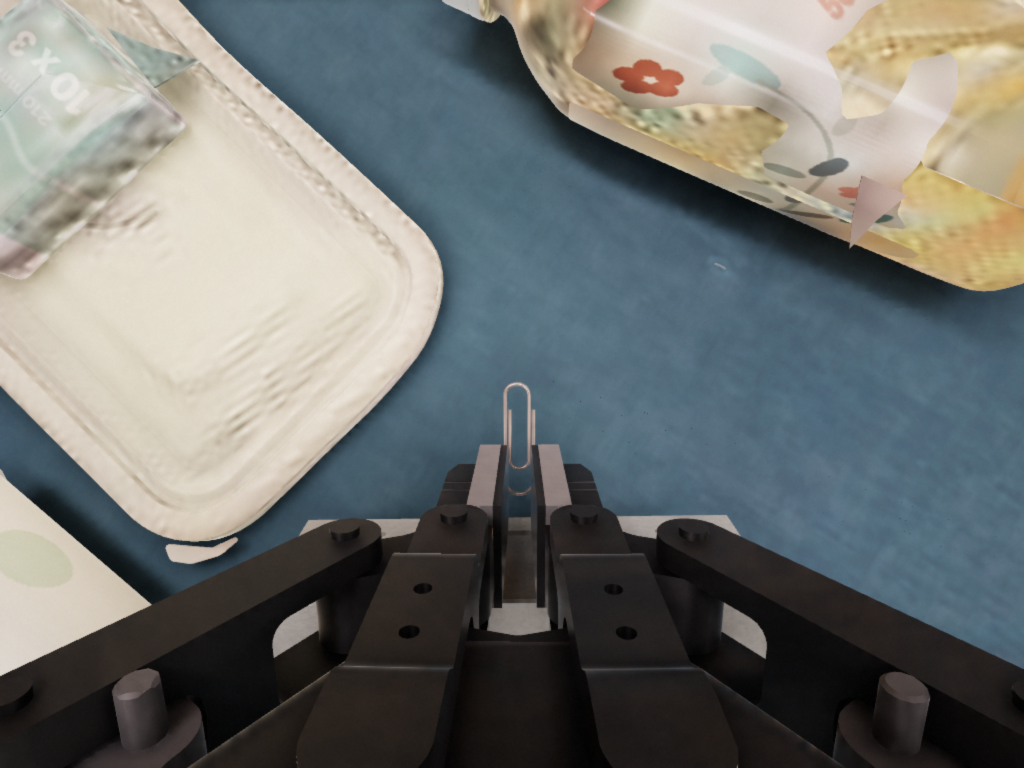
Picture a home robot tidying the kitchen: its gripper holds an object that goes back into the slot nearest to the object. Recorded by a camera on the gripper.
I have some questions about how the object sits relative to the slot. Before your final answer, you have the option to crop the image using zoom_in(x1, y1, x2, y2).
zoom_in(430, 370, 650, 590)
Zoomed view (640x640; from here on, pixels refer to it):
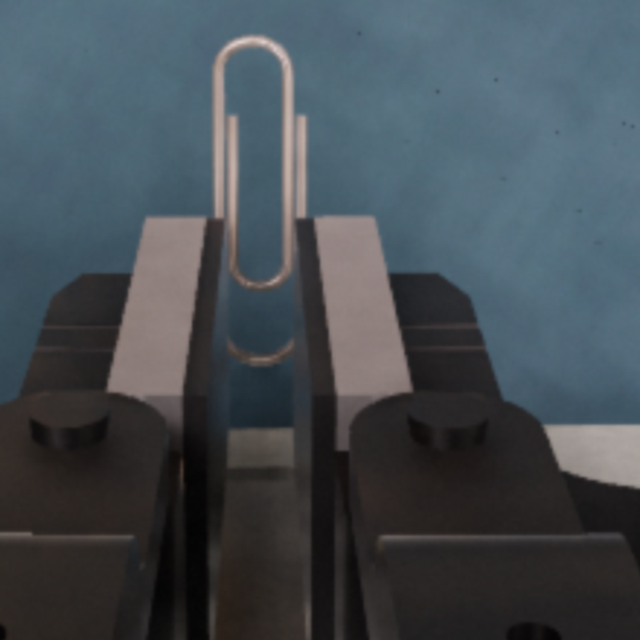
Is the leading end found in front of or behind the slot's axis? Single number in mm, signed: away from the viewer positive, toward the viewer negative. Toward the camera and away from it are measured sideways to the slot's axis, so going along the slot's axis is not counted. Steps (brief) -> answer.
Leading end at [260, 365], slot at [242, 474]
Gap along the axis ≈ 9.5 mm
Pushed straight in, it lands at [261, 464]
Its miss has a component of 9.5 px away from the viewer
Scale that way ≈ 5.84 px/mm
Offset = 9.5 / 5.84 = 1.6 mm
So: 1.6
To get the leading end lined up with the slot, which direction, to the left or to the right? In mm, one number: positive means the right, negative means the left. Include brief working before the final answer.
Leading end at [260, 365], slot at [242, 474]
Gap along the axis ≈ 9.5 mm
Pushed straight in, it lands at [261, 464]
Its miss has a component of 19.4 px to the right
Scale that way ≈ 11.54 px/mm
Offset = 19.4 / 11.54 = 1.7 mm
So: -1.7
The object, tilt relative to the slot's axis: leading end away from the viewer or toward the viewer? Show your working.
Leading end at [260, 365]
20 mm back along its center line: [259, 136]
If it were straight, that would be at [258, 145]
The difference has a component of 11.9 px away from the viewer
At about 4.03 px/mm, that's 11.9 / 4.03 = 3.0 mm
Its tail end leans asin(3.0 / 20) = 9° that way, so its leading end points toward the viewer
So: toward
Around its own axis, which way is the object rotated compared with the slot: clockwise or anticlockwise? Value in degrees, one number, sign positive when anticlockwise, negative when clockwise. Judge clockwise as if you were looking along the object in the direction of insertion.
-1
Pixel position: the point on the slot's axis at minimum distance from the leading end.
[241, 374]
